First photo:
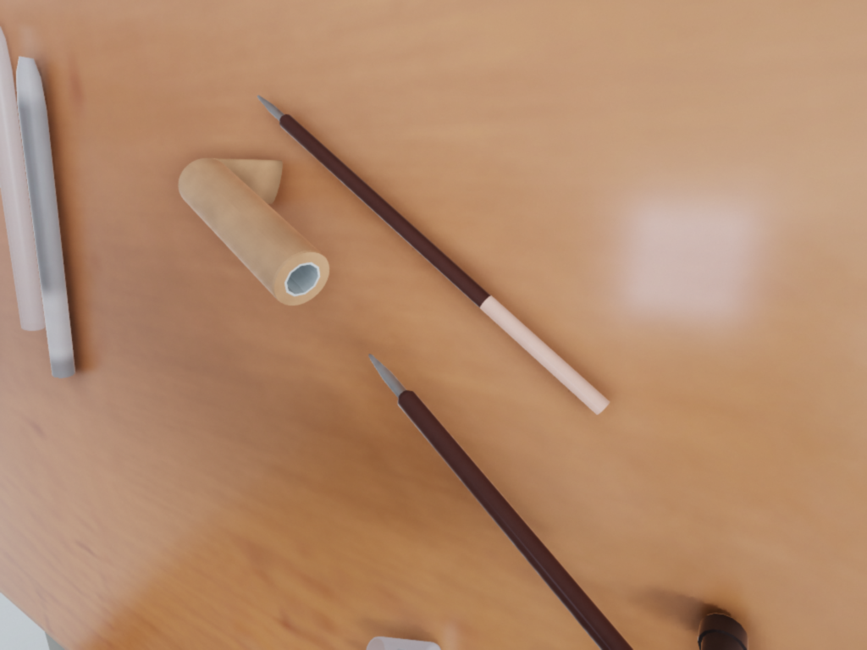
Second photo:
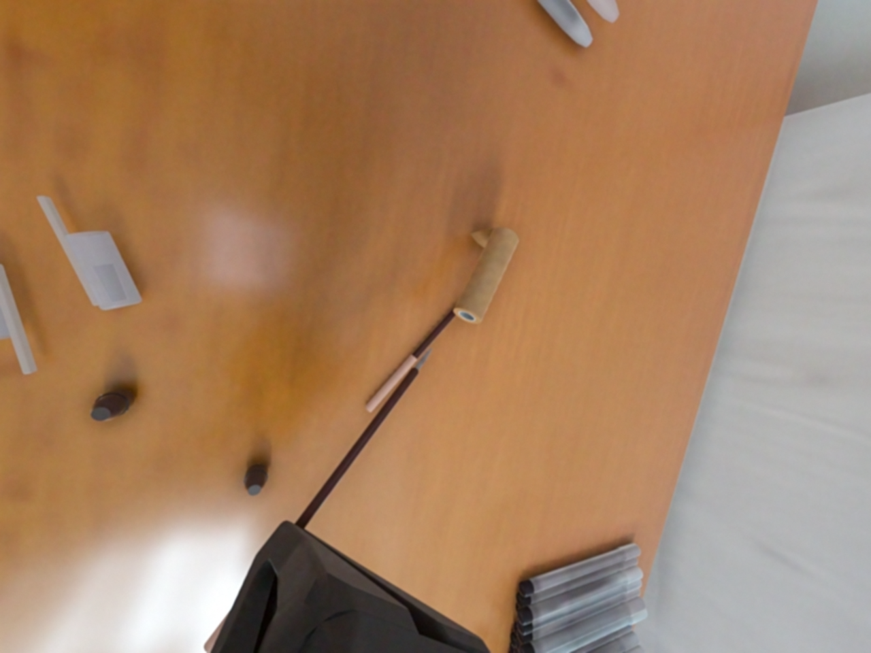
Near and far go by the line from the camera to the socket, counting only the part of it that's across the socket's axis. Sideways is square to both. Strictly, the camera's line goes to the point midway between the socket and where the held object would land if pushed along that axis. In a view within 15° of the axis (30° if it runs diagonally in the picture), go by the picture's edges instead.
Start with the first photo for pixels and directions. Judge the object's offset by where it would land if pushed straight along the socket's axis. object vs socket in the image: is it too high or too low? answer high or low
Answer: low

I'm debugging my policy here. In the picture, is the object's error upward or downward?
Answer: Downward

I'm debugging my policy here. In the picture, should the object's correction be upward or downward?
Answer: Upward

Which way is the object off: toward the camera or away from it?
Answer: Away from the camera, 7.4 mm.

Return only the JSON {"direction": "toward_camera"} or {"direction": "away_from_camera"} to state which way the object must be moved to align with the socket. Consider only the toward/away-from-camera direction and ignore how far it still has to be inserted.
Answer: {"direction": "toward_camera"}

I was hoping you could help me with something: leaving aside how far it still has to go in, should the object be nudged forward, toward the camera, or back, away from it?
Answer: forward

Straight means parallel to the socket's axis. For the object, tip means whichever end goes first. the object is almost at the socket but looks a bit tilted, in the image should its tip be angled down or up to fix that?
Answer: its tip should be angled down.

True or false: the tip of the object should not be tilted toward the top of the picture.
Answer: True

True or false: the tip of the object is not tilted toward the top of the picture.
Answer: False

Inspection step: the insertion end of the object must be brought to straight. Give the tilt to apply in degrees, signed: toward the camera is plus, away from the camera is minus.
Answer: -9°

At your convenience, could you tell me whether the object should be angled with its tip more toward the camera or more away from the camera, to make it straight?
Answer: Away
